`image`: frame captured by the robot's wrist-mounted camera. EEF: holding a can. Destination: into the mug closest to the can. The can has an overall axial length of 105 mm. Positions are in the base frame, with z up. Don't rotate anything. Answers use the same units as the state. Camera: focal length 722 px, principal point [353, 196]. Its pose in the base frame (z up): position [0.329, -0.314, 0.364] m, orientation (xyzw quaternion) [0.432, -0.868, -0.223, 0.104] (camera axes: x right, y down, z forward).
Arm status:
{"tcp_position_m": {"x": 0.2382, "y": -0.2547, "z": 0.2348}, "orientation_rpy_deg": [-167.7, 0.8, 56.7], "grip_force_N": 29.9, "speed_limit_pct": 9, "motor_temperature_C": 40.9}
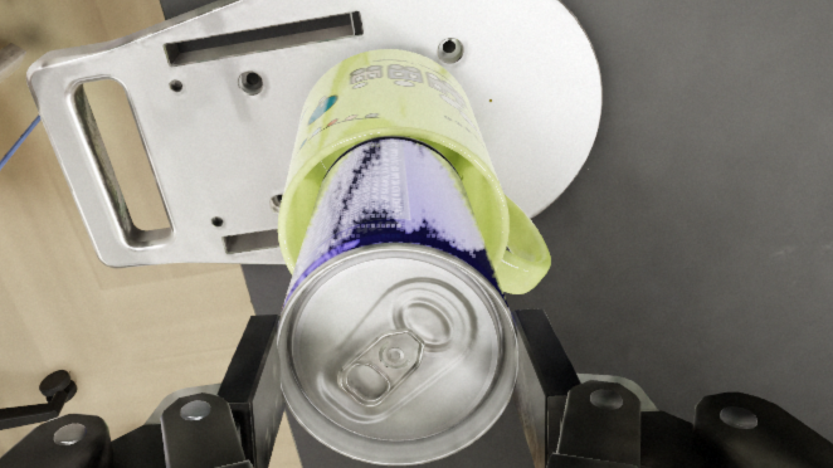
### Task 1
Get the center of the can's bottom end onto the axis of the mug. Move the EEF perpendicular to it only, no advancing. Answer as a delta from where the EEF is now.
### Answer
{"x": -0.0142, "y": 0.0091, "z": 0.0000}

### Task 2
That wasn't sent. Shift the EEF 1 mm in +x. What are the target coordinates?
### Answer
{"x": 0.2392, "y": -0.2547, "z": 0.2348}
